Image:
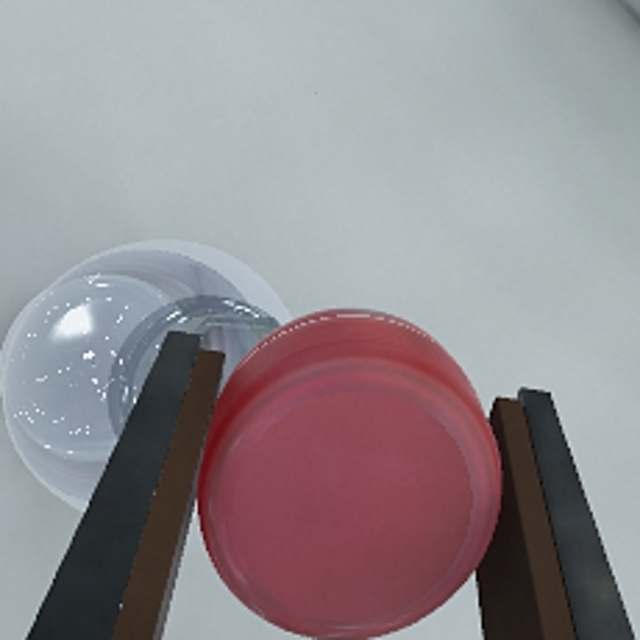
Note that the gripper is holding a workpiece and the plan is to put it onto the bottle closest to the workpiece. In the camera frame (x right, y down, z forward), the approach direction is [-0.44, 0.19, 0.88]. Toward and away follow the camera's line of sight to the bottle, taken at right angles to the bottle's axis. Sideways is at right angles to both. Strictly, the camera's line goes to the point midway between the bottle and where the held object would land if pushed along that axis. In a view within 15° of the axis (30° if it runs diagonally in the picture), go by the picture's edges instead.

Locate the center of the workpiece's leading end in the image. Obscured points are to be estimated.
(346, 436)

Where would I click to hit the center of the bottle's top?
(238, 396)

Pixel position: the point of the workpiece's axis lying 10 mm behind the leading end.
(350, 472)

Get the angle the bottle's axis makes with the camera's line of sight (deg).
14

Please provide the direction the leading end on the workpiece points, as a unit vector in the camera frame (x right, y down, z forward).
[-0.14, -0.08, 0.99]

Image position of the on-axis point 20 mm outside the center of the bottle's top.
(272, 404)

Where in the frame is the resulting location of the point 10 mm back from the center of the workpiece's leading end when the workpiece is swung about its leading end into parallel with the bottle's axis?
(378, 444)

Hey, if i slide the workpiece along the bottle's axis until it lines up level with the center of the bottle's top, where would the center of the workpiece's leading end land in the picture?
(256, 411)

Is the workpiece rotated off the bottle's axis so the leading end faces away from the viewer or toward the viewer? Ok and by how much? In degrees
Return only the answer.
13 degrees away

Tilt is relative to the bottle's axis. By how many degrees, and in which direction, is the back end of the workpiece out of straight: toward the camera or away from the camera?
13°, toward the camera

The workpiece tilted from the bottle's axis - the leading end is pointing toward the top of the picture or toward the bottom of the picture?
up

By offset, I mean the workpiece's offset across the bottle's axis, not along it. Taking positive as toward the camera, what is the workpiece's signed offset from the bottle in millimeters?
-3.6 mm
